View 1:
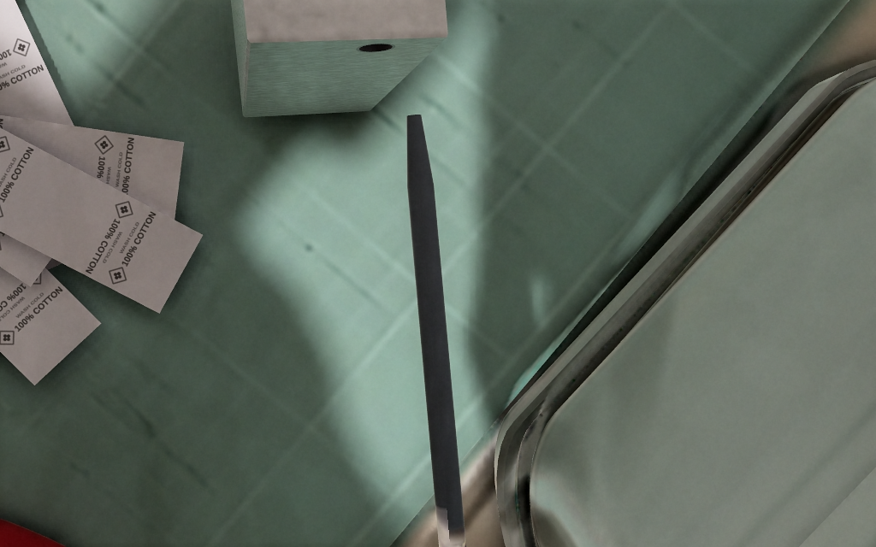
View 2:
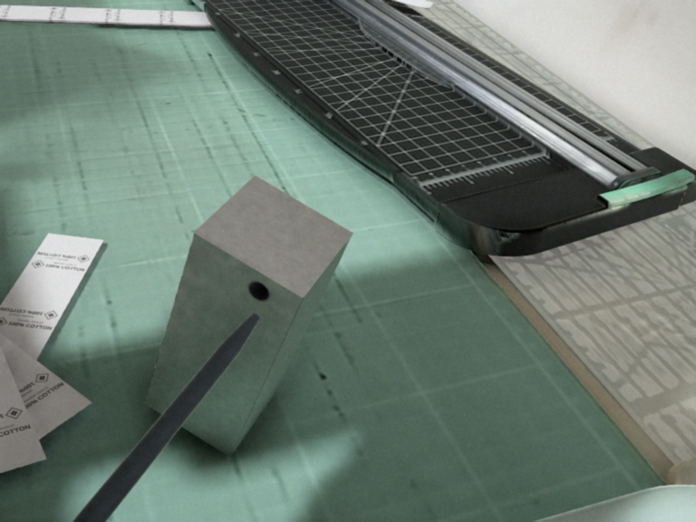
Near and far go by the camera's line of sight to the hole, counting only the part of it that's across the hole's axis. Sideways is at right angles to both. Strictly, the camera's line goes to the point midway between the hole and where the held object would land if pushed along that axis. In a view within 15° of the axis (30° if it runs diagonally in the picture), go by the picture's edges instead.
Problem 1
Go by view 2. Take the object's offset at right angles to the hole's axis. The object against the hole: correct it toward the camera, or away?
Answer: away
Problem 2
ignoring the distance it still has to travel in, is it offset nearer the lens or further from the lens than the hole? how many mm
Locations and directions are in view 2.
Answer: nearer the lens, 5.5 mm
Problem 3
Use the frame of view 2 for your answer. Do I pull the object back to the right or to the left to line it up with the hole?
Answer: left
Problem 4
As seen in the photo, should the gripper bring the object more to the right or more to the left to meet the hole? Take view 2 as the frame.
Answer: It should bring it more to the left.
